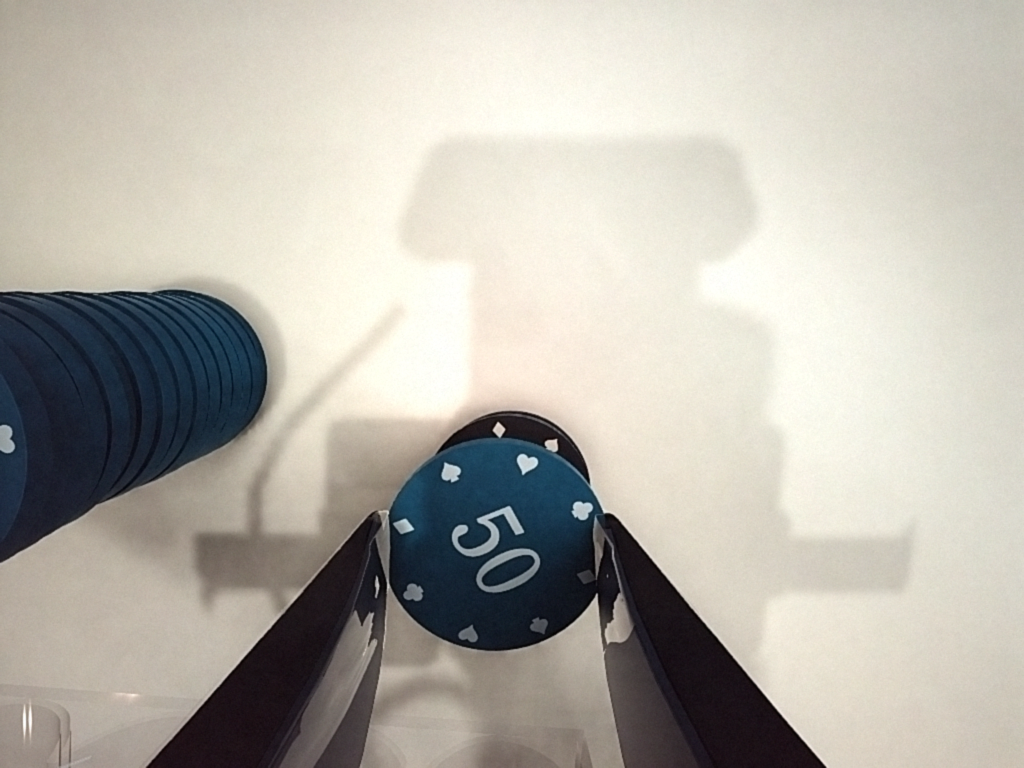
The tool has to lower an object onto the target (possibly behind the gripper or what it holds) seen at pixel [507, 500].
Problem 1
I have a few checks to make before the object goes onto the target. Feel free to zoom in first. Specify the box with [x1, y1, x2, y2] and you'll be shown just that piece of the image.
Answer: [290, 340, 700, 750]
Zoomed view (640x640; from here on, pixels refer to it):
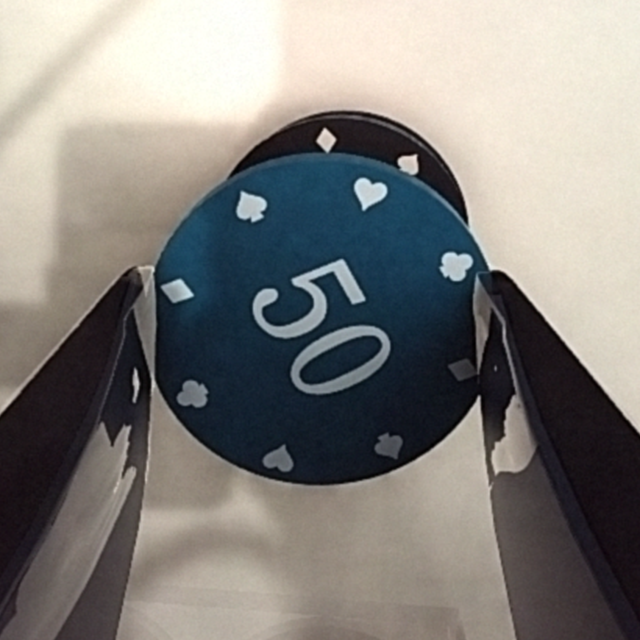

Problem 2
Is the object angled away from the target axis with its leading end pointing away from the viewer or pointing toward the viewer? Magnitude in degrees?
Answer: 6° toward

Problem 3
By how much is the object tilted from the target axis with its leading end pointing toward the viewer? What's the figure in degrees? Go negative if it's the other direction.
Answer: 6

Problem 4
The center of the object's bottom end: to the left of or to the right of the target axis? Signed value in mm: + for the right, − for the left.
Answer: -1.6

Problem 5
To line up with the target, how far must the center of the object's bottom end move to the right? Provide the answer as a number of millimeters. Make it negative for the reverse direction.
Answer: 1.6

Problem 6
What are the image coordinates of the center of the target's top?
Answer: (338, 250)

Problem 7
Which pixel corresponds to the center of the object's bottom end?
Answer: (322, 315)

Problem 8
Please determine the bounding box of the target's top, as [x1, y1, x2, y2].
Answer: [205, 119, 471, 377]

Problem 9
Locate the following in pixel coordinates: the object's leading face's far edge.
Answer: (315, 465)

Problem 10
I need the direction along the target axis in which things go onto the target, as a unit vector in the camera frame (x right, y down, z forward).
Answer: [0.00, -0.07, 1.00]

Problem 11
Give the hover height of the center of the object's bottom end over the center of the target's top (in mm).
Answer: 20.5

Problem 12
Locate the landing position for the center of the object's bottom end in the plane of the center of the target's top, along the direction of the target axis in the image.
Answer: (327, 251)
